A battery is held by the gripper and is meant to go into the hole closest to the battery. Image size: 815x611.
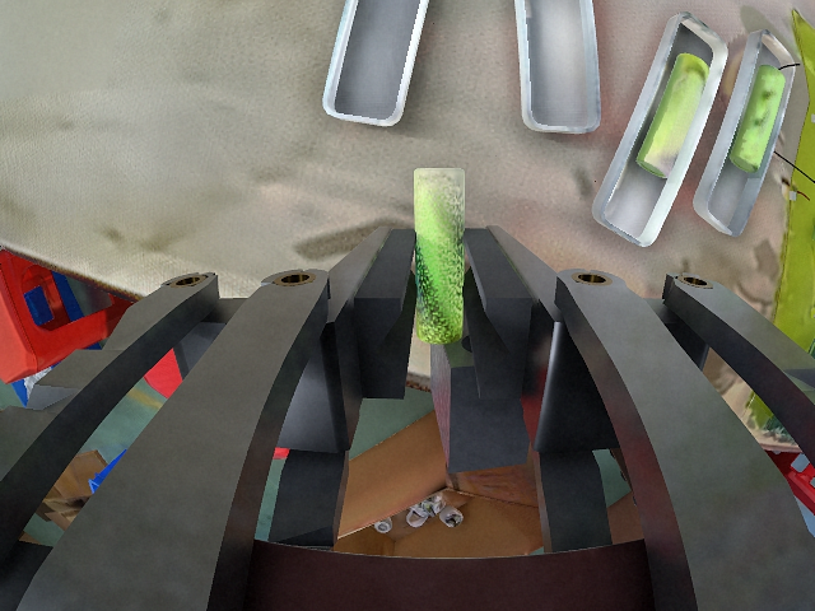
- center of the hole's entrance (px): (487, 343)
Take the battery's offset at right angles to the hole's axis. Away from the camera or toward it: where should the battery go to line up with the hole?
Toward it
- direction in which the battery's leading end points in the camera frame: [0.02, 0.95, 0.31]
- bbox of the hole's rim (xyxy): [460, 332, 514, 355]
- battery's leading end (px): (439, 336)
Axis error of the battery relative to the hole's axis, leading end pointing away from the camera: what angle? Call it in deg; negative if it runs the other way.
-2.6
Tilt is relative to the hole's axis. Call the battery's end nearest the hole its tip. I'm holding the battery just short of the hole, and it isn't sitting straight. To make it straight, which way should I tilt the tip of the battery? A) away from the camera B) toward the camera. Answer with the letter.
A
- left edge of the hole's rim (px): (460, 342)
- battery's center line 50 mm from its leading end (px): (439, 175)
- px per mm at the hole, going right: 3.1
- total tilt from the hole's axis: 2.7°
